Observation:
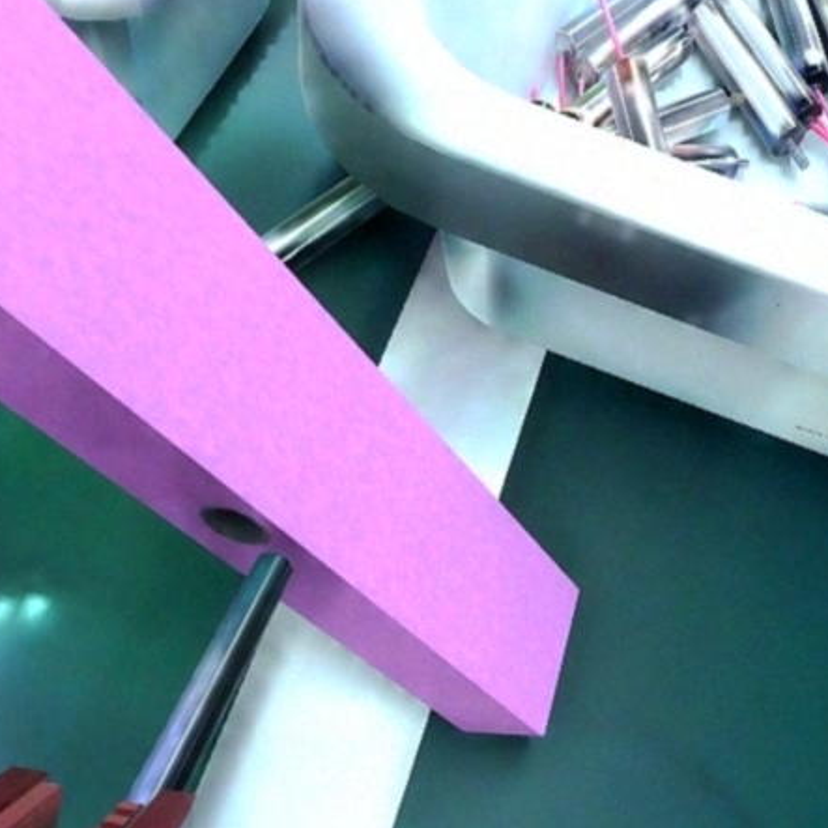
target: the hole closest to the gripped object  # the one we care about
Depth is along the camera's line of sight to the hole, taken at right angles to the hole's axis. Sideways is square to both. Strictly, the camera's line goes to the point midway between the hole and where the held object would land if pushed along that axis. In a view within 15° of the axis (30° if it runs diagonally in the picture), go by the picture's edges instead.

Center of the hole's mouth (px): (235, 526)
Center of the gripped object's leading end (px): (278, 560)
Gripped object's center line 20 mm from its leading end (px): (220, 671)
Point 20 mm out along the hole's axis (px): (179, 649)
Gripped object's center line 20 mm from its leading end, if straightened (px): (225, 686)
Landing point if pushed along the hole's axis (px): (286, 541)
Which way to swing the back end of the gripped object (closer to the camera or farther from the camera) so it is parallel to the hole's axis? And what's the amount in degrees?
13° farther
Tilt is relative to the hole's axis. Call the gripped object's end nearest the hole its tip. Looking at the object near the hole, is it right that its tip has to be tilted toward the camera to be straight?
Yes
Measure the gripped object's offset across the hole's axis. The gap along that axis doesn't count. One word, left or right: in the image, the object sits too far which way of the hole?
right
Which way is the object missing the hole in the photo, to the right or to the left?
It's missing it to the right.
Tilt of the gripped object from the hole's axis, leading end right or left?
Right
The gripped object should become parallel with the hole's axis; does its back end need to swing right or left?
Right
